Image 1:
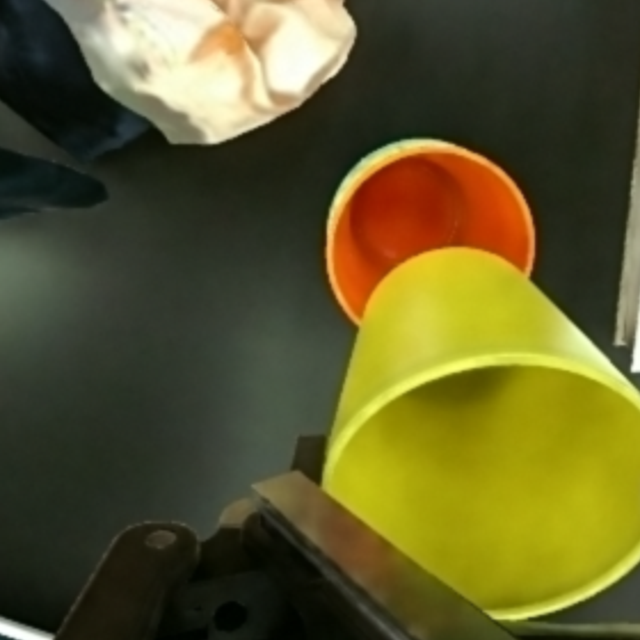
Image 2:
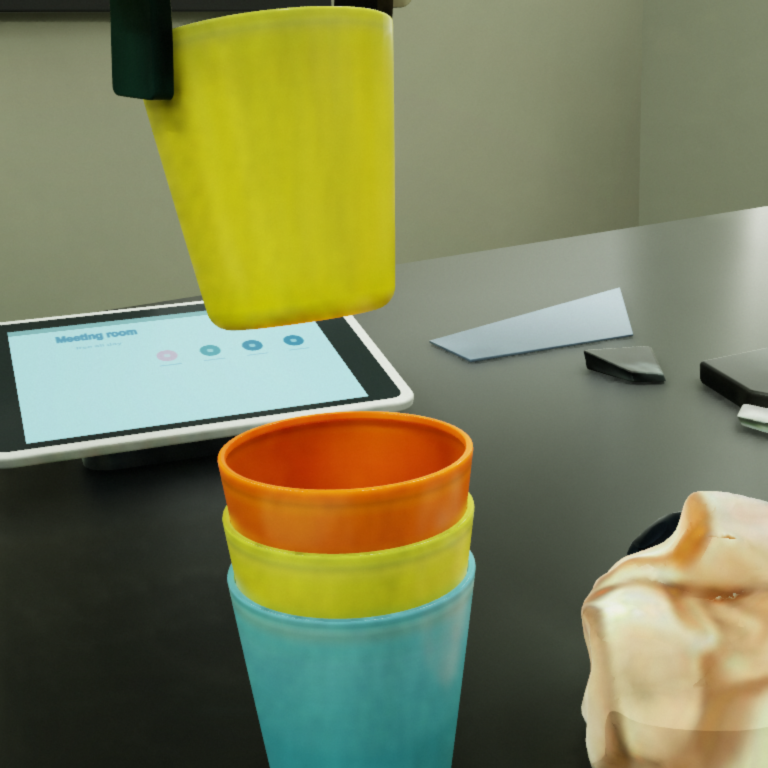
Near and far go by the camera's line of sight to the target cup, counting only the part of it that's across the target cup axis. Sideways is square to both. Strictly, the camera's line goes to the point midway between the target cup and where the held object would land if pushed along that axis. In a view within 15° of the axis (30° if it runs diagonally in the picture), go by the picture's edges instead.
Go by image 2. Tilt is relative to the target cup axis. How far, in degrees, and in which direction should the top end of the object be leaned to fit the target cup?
5° to the right

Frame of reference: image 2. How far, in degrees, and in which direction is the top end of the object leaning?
5° to the left

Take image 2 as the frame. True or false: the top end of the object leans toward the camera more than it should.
False

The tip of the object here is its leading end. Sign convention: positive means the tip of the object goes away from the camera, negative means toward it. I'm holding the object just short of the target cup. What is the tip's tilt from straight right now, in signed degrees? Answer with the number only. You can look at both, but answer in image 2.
-9

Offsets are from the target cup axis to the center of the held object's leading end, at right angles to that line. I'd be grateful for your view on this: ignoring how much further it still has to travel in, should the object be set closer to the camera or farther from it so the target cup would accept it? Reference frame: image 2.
closer

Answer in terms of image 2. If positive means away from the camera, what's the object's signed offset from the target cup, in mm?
+10 mm

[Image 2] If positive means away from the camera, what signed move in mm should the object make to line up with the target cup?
-10 mm

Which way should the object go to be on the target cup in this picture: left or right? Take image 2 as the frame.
right
